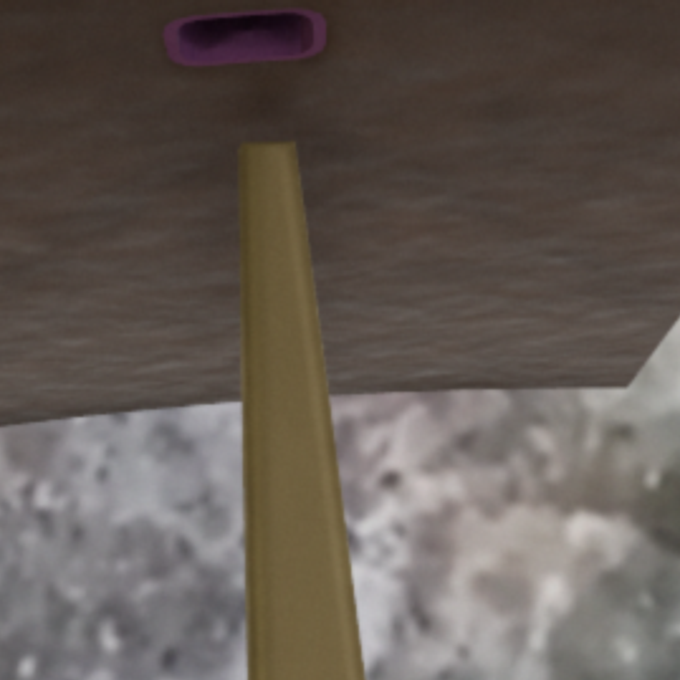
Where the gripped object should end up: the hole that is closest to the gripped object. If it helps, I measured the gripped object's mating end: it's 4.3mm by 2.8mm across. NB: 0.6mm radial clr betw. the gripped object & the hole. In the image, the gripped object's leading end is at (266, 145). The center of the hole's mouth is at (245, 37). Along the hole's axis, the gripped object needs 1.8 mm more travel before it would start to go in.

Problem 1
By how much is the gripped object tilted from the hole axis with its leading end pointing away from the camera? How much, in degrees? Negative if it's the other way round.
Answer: -8

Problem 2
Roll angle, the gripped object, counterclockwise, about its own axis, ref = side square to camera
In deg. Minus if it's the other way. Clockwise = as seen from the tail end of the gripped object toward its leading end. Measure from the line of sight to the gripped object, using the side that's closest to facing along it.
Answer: -10

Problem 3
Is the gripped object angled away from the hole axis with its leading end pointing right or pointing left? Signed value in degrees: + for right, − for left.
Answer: -1

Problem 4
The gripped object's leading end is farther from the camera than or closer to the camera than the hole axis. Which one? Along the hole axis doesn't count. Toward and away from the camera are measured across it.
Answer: Farther
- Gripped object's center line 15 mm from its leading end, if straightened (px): (284, 445)

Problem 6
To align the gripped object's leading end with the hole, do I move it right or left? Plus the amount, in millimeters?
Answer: 0.6 mm left
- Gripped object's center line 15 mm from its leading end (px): (289, 452)
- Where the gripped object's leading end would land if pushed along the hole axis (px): (264, 112)

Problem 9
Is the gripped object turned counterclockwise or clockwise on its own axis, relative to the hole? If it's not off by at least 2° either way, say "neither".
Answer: Clockwise
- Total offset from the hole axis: 7.9 mm
